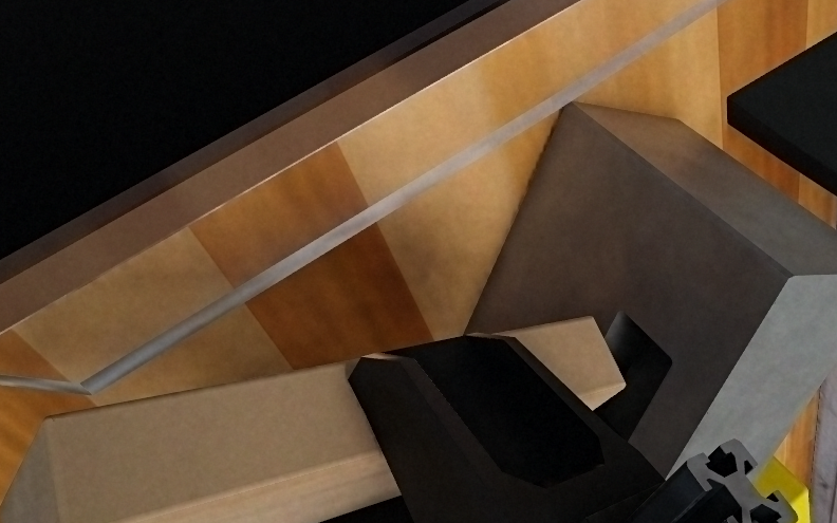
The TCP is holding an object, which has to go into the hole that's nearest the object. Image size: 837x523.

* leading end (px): (564,385)
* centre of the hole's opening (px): (612,394)
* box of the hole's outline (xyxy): [558, 308, 674, 480]
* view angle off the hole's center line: 43 deg
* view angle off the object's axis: 46 deg
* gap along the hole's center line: 10 mm
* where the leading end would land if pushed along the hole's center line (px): (600,379)
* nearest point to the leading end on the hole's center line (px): (576,400)

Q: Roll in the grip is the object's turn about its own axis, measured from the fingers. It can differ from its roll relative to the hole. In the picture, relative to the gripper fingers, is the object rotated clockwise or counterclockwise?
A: It's rotated clockwise.

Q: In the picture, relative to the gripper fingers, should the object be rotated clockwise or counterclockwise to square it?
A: It should be rotated counterclockwise.

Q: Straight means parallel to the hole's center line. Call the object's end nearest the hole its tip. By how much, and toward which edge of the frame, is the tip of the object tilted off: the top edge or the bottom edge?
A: 2° toward the top edge

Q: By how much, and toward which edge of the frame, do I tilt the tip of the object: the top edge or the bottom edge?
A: 2° toward the bottom edge

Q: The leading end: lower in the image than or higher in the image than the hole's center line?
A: higher

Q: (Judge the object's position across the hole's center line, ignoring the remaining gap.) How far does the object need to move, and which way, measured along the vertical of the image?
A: 3 mm toward the bottom

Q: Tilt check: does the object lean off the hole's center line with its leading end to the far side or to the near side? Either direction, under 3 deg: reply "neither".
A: neither

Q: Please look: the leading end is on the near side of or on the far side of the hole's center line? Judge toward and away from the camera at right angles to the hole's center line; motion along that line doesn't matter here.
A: far side

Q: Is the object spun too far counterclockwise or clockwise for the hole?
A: Clockwise

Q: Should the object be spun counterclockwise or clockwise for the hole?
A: Counterclockwise

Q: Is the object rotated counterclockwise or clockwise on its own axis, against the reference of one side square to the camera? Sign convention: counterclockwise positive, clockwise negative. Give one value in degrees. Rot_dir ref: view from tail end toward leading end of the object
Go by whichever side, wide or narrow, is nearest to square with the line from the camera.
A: 18
